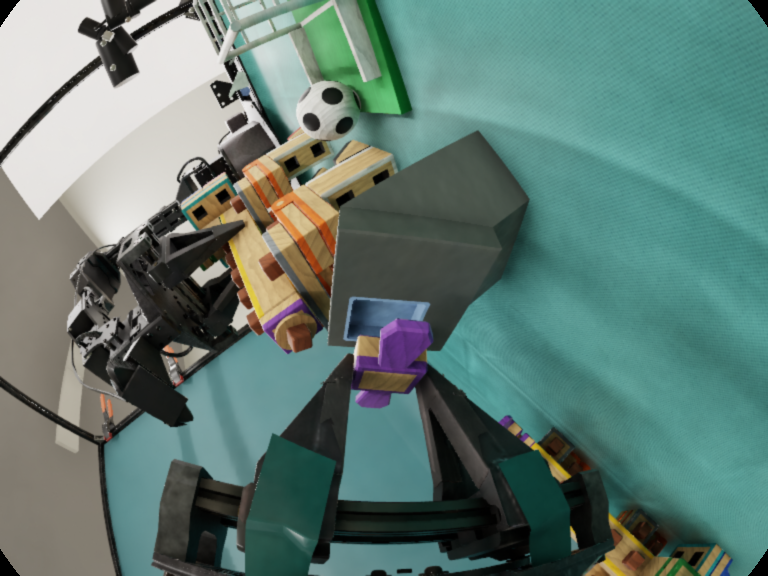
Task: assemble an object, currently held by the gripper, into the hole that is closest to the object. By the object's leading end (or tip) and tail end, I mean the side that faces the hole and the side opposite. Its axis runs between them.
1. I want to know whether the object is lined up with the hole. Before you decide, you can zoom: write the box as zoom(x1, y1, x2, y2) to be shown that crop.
zoom(290, 260, 450, 420)
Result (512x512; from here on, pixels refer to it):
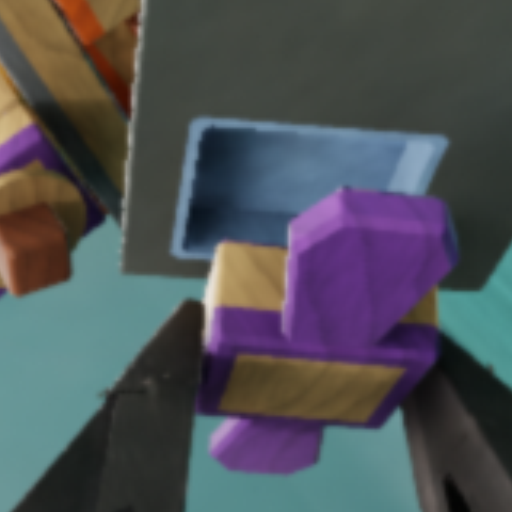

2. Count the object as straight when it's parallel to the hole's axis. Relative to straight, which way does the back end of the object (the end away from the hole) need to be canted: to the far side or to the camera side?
Camera side

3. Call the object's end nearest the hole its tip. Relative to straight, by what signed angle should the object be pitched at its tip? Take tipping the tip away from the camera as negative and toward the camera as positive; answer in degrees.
-3°

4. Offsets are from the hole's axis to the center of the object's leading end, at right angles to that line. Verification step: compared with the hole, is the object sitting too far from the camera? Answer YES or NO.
YES

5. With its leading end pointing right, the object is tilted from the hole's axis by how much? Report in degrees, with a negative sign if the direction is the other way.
4

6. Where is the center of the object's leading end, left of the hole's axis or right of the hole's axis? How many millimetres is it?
right, 0.4 mm

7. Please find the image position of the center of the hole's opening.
(300, 202)

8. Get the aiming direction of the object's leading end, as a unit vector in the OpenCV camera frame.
[0.02, -0.79, 0.61]

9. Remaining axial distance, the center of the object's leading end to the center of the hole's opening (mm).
13.1 mm

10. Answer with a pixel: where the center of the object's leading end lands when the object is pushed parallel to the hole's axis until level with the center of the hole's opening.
(304, 224)

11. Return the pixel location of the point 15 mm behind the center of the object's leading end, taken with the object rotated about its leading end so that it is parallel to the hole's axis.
(313, 384)
